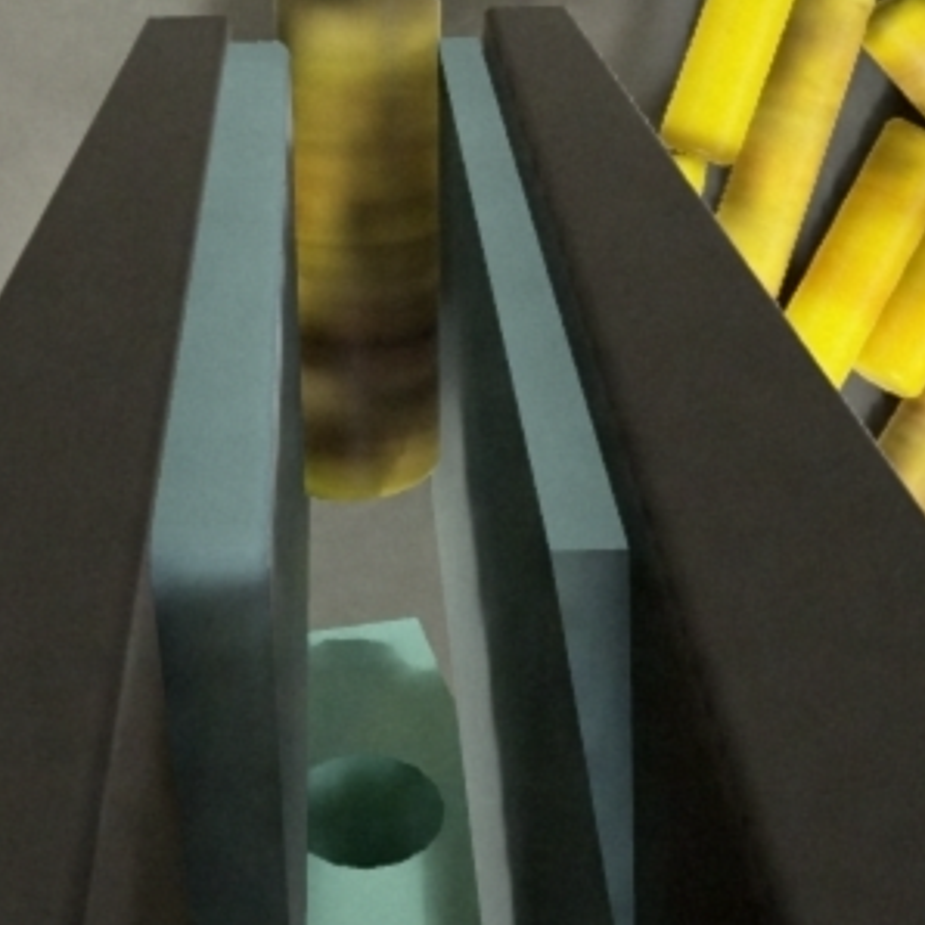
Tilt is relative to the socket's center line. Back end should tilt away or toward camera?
toward
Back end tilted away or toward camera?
away
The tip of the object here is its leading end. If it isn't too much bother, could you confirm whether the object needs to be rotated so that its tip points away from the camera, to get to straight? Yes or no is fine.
Yes
